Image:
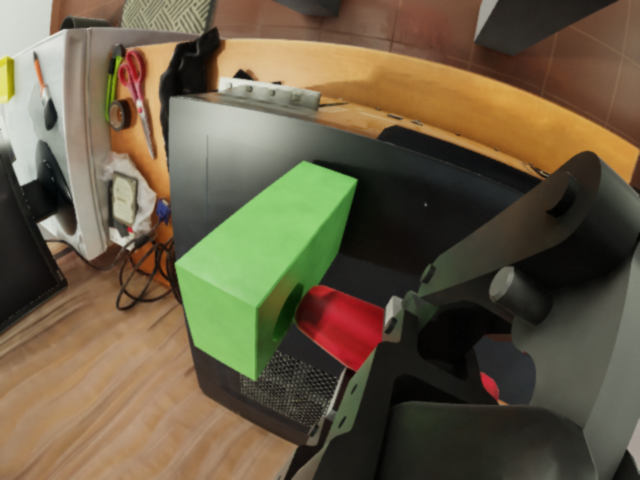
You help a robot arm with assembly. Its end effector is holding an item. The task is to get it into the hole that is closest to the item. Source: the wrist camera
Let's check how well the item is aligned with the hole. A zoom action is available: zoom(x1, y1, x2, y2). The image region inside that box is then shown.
zoom(240, 250, 380, 390)
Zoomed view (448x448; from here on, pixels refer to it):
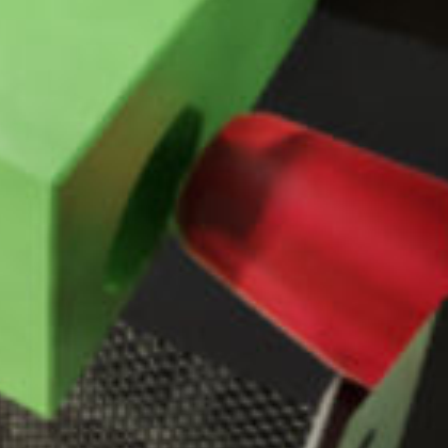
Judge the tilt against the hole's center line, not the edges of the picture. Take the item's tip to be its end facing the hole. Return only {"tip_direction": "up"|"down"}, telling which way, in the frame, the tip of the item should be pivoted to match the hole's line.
{"tip_direction": "down"}
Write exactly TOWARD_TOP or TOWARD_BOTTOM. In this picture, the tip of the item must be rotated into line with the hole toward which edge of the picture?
TOWARD_BOTTOM
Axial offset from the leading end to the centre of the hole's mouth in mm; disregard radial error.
2.9 mm
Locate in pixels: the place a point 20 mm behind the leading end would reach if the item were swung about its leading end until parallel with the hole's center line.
(335, 226)
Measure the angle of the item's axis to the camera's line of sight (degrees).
85
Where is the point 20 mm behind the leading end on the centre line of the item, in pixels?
(327, 241)
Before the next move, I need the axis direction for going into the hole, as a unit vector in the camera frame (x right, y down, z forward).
[-0.91, -0.37, 0.21]
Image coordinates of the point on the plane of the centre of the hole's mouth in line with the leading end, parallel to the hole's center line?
(175, 154)
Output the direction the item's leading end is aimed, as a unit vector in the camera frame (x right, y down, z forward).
[-0.86, -0.49, 0.13]
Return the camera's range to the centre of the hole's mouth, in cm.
13.1 cm
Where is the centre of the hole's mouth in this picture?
(156, 196)
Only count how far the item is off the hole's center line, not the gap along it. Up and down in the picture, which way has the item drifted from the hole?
Up
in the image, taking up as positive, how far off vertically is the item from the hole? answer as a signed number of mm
+6.1 mm
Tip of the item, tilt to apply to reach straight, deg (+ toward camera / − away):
-6°
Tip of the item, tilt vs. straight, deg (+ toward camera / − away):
6°
